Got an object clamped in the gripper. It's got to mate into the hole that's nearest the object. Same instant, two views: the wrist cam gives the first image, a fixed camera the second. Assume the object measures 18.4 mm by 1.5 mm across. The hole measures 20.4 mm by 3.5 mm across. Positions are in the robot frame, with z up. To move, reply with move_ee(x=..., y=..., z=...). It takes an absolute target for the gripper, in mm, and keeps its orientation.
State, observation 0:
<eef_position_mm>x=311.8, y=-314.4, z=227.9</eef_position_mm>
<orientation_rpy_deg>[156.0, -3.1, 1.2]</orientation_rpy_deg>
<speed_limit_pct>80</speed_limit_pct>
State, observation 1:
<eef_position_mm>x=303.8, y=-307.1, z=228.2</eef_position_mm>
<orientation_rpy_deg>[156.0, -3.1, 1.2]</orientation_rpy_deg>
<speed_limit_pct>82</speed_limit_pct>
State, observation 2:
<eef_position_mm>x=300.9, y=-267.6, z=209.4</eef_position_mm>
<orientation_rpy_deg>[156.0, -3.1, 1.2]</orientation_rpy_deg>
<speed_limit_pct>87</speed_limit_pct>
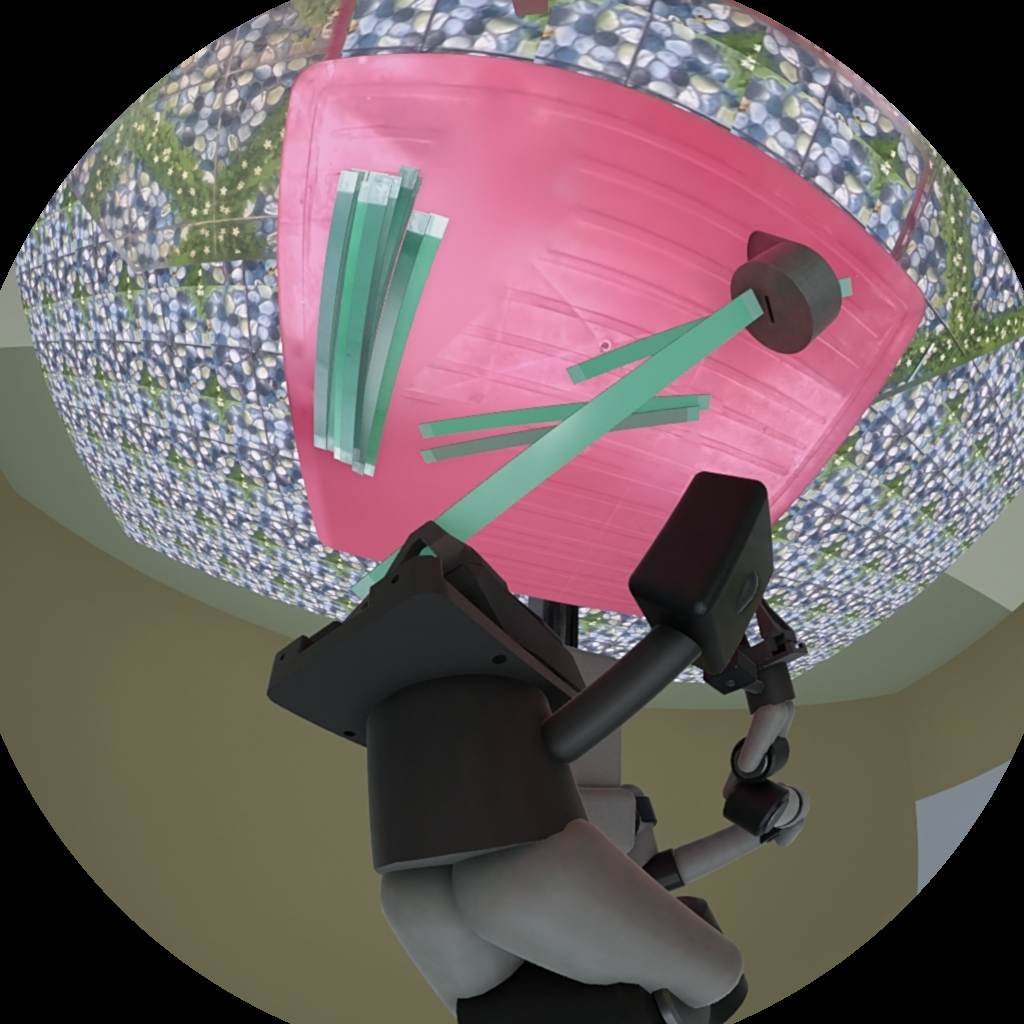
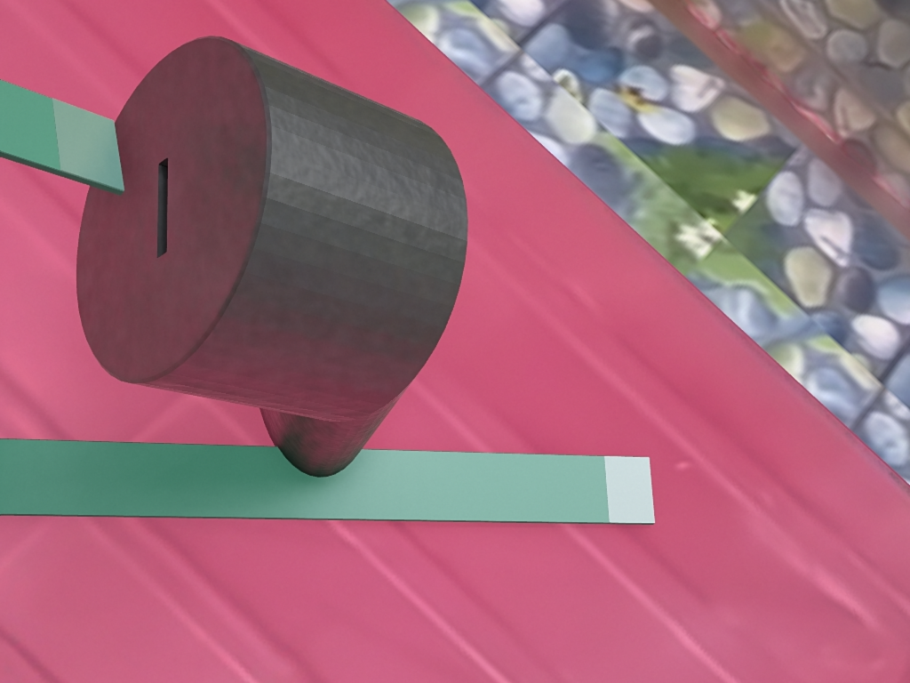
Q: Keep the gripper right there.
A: move_ee(x=300.9, y=-267.6, z=209.4)
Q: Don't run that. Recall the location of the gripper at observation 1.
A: x=303.8, y=-307.1, z=228.2
